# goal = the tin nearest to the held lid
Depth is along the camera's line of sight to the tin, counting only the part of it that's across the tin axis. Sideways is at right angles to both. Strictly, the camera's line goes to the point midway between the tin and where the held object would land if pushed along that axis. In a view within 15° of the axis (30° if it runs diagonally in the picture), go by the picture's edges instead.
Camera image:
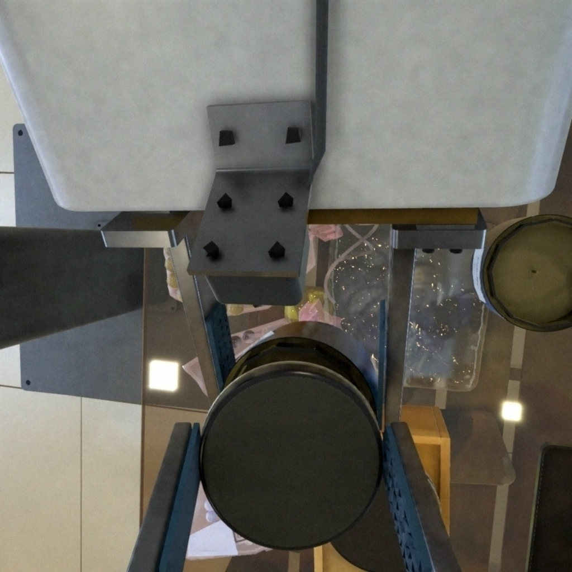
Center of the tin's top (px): (293, 419)
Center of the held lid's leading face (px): (290, 450)
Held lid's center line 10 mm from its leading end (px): (291, 462)
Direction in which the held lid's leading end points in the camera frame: [-0.01, -0.07, 1.00]
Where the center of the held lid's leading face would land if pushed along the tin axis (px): (295, 440)
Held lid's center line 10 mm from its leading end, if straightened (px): (285, 462)
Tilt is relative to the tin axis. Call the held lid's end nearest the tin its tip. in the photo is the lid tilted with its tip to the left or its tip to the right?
left
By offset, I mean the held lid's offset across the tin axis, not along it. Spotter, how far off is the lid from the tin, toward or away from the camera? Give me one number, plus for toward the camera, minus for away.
-7.3 mm
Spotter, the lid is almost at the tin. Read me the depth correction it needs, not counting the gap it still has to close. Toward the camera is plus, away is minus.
+7.3 mm
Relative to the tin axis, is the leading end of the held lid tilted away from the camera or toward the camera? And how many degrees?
Away, 7°
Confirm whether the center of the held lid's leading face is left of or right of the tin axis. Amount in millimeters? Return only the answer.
Right, 3.8 mm
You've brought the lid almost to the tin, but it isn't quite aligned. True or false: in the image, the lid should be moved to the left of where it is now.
True
